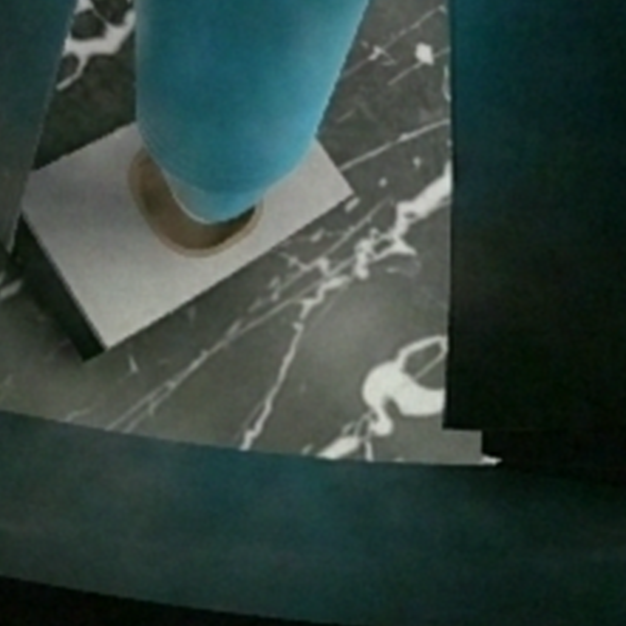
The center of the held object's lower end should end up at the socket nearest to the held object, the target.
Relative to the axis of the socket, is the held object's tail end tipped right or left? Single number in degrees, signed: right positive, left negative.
-15.3
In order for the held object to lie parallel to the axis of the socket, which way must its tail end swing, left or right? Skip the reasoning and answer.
Right
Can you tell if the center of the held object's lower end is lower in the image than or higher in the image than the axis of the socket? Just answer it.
Lower
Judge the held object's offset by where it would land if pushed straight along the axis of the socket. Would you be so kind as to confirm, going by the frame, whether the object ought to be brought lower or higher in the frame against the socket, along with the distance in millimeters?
Higher, 2.9 mm
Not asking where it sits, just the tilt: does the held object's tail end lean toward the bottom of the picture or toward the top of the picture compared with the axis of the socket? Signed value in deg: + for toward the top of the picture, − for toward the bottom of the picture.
2.8
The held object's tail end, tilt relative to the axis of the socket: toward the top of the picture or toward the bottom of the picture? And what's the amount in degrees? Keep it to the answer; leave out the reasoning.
2.8° up
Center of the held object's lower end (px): (212, 188)
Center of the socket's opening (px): (197, 189)
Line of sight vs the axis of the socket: 26.3°
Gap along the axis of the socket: 10.0 mm
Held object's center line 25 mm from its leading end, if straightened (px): (256, 148)
